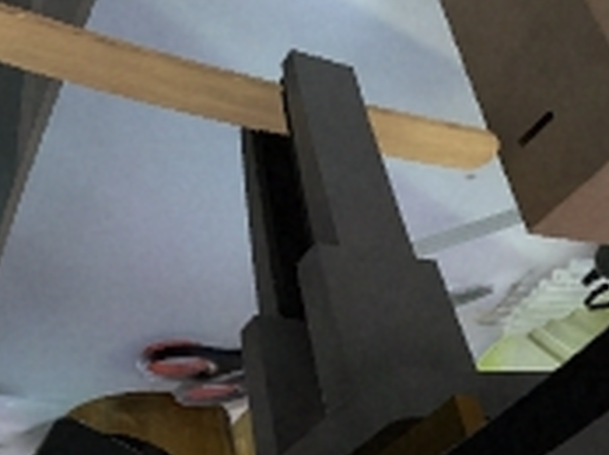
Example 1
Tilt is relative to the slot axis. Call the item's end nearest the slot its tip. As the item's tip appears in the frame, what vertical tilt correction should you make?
Tip tilted down
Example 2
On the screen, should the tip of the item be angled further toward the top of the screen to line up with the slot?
No
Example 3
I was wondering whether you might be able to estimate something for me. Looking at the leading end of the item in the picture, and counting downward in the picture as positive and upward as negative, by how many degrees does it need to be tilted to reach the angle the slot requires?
+3°
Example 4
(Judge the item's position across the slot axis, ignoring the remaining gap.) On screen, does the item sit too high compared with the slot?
No
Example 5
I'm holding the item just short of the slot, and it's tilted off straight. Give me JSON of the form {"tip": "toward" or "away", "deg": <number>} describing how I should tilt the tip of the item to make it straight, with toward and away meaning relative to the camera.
{"tip": "away", "deg": 3}
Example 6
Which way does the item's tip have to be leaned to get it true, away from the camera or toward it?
Away
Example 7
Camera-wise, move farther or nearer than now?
Nearer
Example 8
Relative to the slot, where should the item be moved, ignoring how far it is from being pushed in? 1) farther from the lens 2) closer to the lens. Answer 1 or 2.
2
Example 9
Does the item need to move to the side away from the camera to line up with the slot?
No
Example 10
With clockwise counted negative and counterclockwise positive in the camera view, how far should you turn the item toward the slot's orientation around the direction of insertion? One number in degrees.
-11°
